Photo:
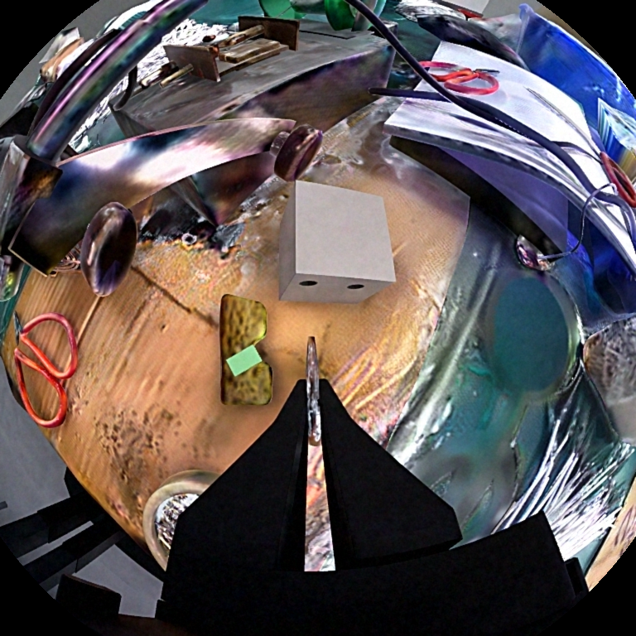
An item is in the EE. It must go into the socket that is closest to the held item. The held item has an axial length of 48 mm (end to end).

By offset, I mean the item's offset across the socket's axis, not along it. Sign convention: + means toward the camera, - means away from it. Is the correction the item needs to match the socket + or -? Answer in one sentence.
The correction is -.

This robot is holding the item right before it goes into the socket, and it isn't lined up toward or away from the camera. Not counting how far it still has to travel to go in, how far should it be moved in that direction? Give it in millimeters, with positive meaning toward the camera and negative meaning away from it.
-2.8 mm

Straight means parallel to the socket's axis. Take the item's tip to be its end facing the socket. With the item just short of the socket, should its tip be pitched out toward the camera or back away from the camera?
Back away from the camera
